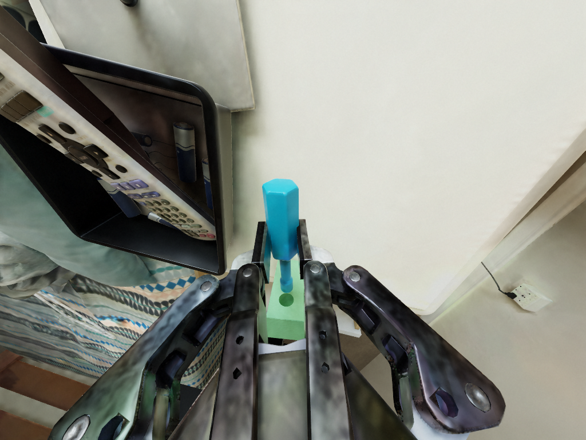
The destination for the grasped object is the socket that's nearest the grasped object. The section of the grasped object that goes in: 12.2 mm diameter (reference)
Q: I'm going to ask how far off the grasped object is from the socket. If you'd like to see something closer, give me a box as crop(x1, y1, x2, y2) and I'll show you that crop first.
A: crop(230, 230, 330, 330)
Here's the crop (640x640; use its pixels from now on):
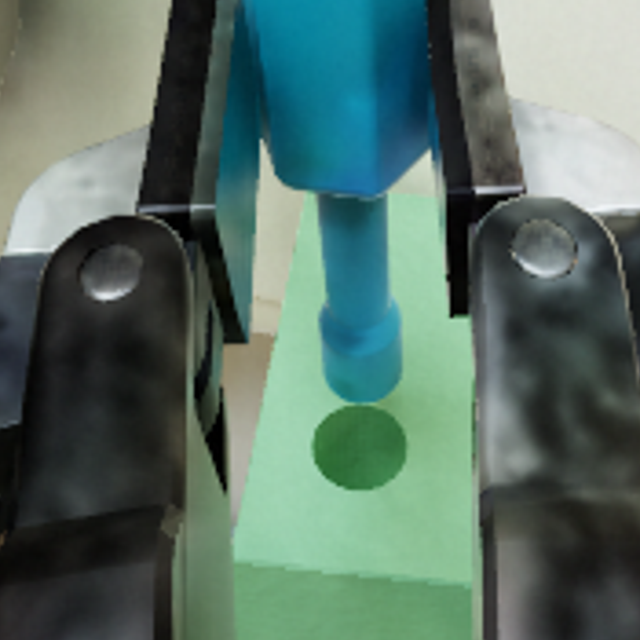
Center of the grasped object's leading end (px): [363, 367]
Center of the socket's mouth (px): [359, 446]
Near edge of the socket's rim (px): [357, 491]
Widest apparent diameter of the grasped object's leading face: 80 px
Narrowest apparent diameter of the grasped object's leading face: 73 px
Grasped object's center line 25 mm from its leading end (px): [357, 266]
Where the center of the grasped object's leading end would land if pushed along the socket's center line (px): [359, 436]
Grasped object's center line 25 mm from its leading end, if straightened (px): [370, 248]

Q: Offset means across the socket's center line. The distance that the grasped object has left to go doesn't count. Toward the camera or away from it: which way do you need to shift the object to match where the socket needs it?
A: Toward

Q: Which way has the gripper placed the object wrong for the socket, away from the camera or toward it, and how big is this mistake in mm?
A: Away from the camera, 2 mm.

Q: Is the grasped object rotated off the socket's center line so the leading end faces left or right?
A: Right

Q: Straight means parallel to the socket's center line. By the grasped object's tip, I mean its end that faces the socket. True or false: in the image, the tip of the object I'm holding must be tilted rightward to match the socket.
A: False

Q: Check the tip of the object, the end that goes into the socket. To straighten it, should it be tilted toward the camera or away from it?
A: Toward the camera
